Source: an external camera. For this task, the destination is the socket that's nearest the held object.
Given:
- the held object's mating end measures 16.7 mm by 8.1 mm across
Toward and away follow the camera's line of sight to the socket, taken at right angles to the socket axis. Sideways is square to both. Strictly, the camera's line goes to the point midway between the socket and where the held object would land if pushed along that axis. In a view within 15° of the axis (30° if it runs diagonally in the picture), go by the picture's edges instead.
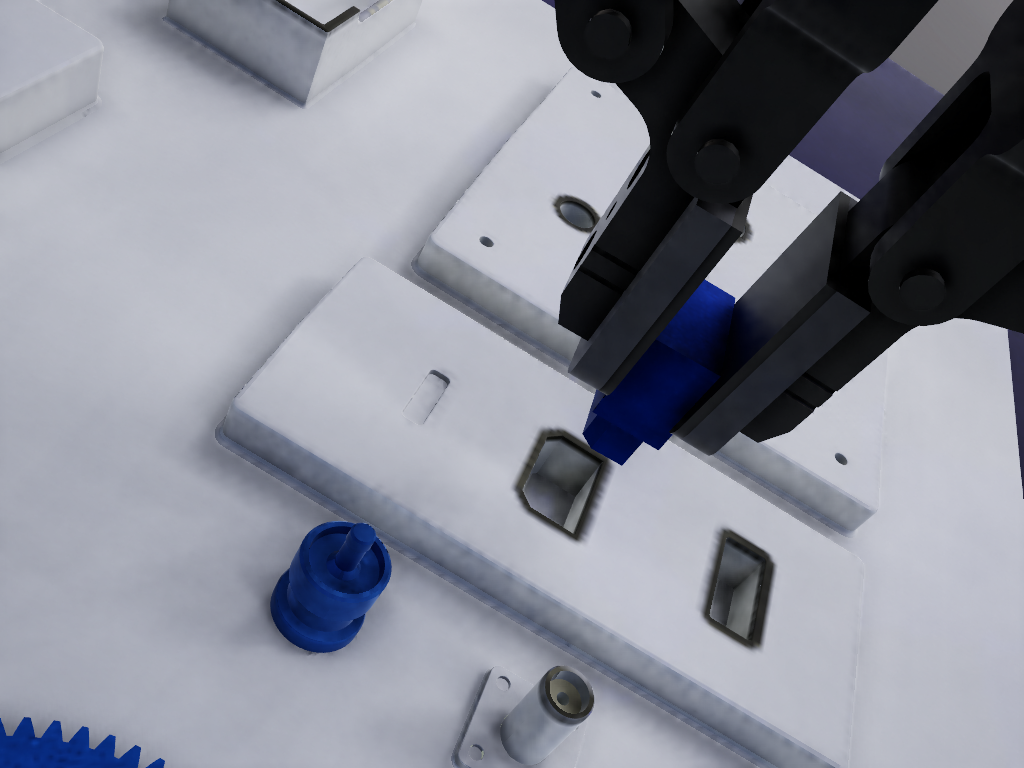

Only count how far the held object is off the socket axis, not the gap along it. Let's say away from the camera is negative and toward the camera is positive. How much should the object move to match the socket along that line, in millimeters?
-3 mm

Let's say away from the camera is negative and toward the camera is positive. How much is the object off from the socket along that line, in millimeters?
+3 mm

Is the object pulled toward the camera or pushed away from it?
pulled

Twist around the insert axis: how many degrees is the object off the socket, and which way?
4°, counterclockwise

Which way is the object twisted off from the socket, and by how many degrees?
Counterclockwise, 4°

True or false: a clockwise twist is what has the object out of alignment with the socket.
False
